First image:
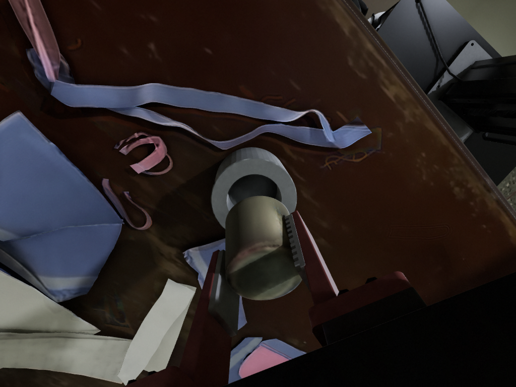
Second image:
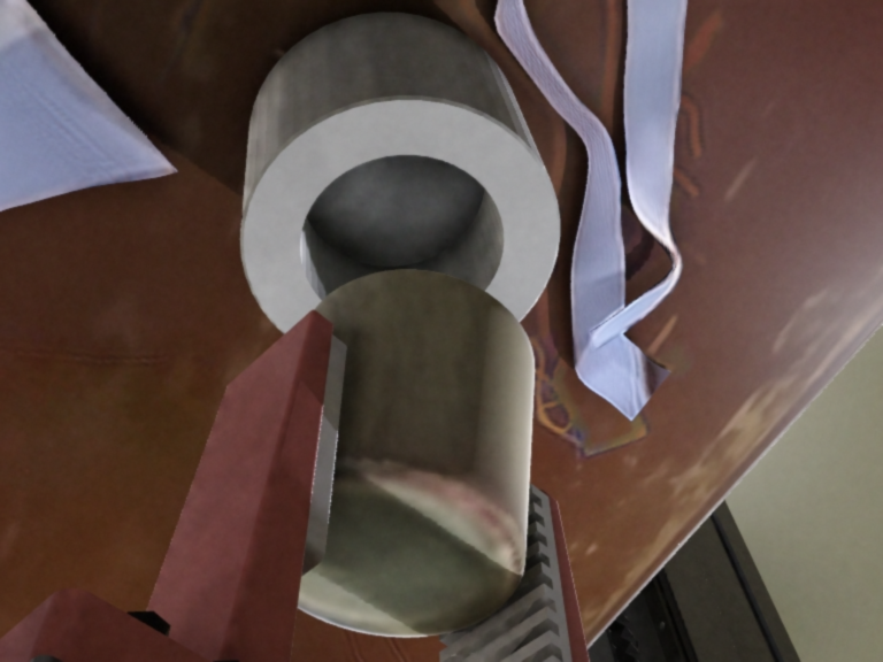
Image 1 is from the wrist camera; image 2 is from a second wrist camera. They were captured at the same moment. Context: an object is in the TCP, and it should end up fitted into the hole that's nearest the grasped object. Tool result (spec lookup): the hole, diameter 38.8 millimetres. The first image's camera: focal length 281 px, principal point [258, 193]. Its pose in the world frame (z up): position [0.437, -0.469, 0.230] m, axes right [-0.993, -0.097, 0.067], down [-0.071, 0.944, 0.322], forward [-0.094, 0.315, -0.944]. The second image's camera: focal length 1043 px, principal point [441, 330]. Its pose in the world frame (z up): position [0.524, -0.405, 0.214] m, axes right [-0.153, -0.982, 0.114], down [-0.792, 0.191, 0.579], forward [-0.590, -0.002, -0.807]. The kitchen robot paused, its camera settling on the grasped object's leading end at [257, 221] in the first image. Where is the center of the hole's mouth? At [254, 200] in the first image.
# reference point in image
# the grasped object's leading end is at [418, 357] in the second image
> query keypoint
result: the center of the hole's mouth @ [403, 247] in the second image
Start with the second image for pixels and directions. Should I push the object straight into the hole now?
Not yet. Swing the object's back end 13° right and 4° to the near side, pivoting on its leading end. Then push it straight in.
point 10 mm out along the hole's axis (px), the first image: [255, 206]
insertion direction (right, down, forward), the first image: [-0.07, -0.32, 0.94]
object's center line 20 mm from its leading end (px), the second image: [402, 446]
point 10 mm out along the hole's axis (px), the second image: [407, 276]
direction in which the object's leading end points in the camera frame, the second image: [0.10, -0.65, 0.75]
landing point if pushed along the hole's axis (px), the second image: [401, 249]
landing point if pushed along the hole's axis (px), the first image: [254, 201]
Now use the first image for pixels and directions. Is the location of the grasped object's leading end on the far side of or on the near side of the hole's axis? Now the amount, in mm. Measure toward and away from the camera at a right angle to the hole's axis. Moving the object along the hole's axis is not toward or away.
1 mm to the far side
